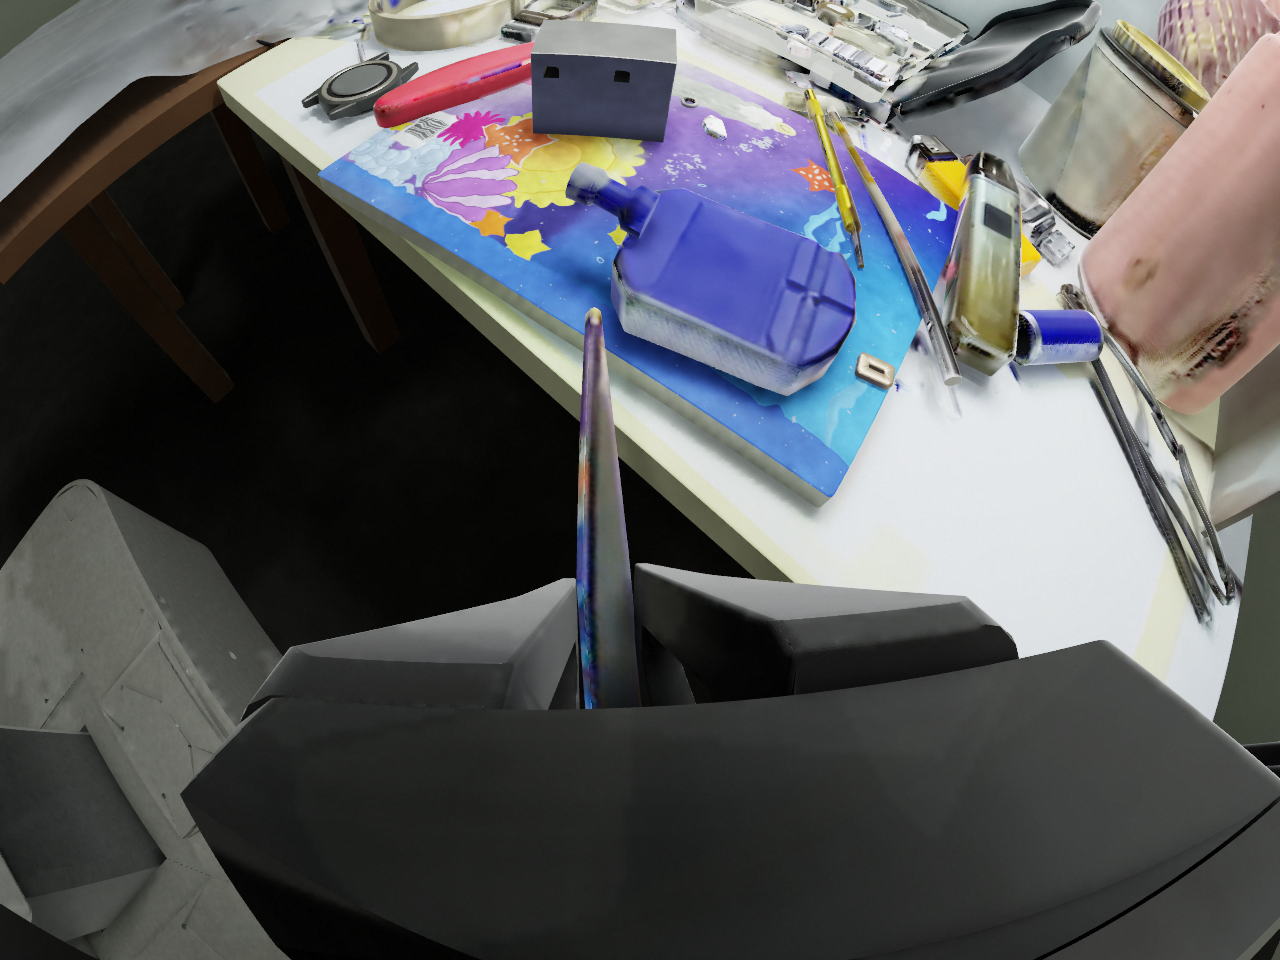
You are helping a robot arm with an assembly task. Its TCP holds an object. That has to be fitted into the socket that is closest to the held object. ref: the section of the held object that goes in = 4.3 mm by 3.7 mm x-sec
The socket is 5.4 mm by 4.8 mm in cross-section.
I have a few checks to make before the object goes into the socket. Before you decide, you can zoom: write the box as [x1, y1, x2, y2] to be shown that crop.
[330, 0, 960, 630]
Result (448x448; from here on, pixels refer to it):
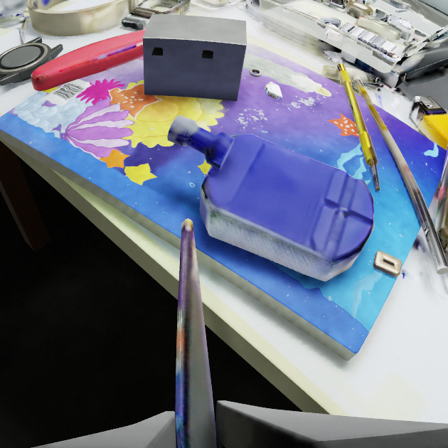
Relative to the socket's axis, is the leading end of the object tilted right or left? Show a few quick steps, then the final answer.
Leading end at [187, 219]
50 mm back along its center line: [196, 390]
If it were straight, that would be at [173, 384]
The difference has a component of 24.5 px right
At about 3.85 px/mm, that's 24.5 / 3.85 = 6.4 mm
Its rear end leans asin(6.4 / 50) = 7° that way, so its leading end points left
=> left
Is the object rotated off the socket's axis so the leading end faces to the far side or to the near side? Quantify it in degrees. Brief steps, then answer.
If it were straight, the object would be seen about 52° from end-on
It's seen about 66° from end-on
Its rear end leans 66 - 52 = 14° to the far side, so its leading end points to the near side
=> 14° to the near side
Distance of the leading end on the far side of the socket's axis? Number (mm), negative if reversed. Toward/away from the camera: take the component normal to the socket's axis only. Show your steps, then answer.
Leading end at [187, 219], socket at [207, 54]
Gap along the axis ≈ 111.1 mm
Pushed straight in, it lands at [207, 42]
Its miss has a component of 11.8 px to the near side
Scale that way ≈ 1.72 px/mm
Offset = 11.8 / 1.72 = 6.9 mm
=> -6.9
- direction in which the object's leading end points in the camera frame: [-0.06, -0.99, 0.13]
